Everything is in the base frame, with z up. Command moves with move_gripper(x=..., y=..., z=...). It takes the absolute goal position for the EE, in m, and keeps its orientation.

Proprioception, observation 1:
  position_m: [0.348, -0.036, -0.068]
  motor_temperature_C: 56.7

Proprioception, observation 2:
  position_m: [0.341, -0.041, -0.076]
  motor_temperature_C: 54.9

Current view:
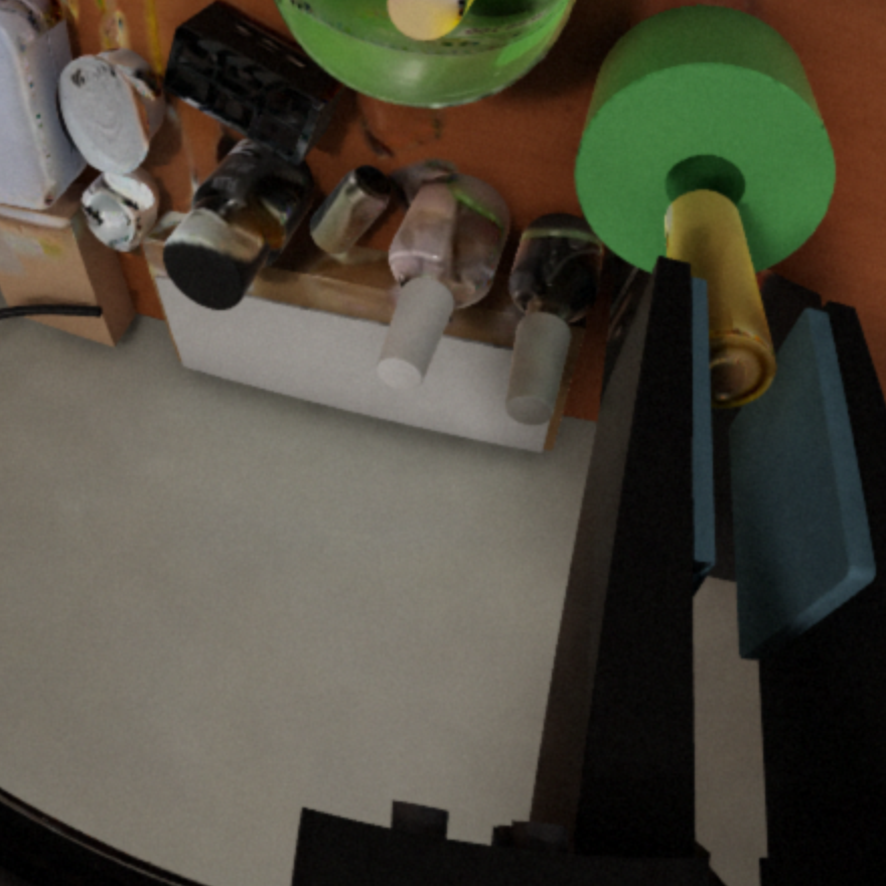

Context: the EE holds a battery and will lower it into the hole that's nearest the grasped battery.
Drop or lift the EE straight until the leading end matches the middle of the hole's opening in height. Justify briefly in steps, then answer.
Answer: Now at [0.341, -0.041, -0.076]
Move by [0.000, 0.000, -0.018]
x: 0.341 + 0.000 = 0.341
y: -0.041 + 0.000 = -0.041
z: -0.076 - 0.018 = -0.094
=> move_gripper(x=0.341, y=-0.041, z=-0.094)
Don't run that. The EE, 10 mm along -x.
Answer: move_gripper(x=0.331, y=-0.041, z=-0.076)
